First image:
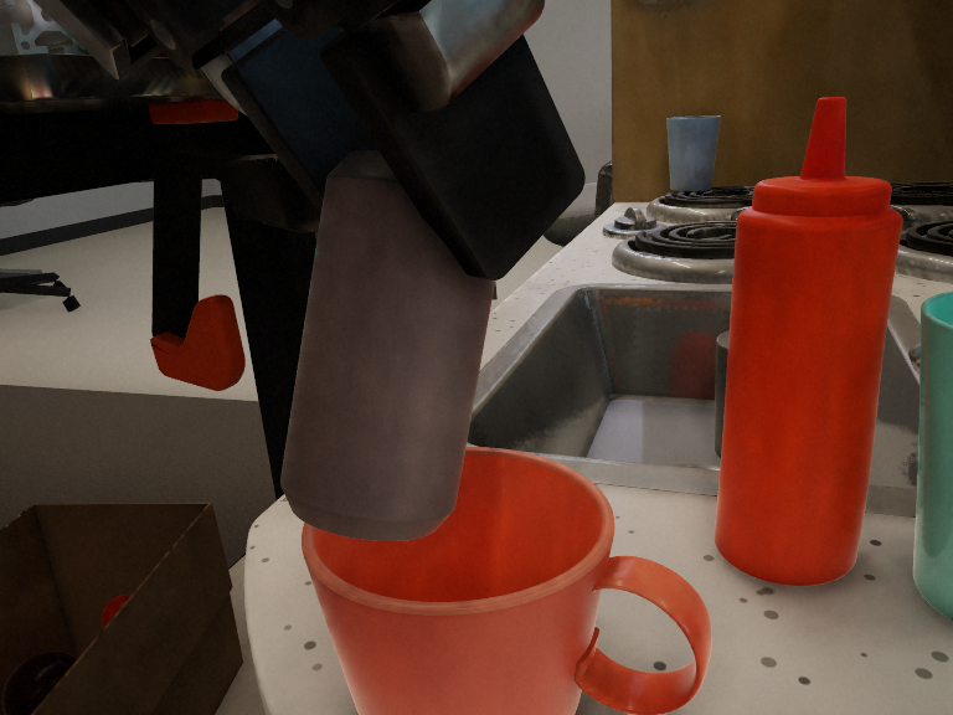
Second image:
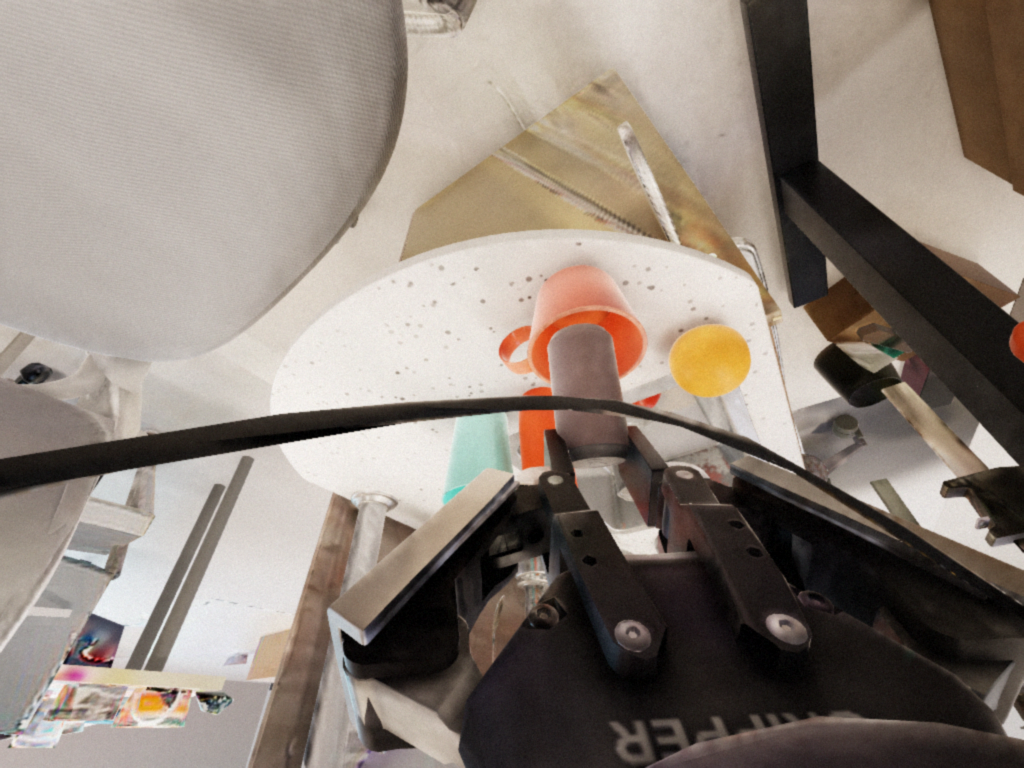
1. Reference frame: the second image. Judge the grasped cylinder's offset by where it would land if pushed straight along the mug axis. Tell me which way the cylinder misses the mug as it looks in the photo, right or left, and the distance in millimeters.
Left, 2.2 millimeters
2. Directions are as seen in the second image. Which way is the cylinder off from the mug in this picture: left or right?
left
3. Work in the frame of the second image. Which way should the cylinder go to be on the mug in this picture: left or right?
right
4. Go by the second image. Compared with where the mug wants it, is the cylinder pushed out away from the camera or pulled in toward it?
Pulled in
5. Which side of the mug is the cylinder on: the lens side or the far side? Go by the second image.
the lens side
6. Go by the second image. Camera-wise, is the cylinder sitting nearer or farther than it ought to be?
nearer
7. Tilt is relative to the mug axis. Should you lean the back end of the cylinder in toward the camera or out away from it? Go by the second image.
toward
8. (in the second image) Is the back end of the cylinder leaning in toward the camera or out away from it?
away
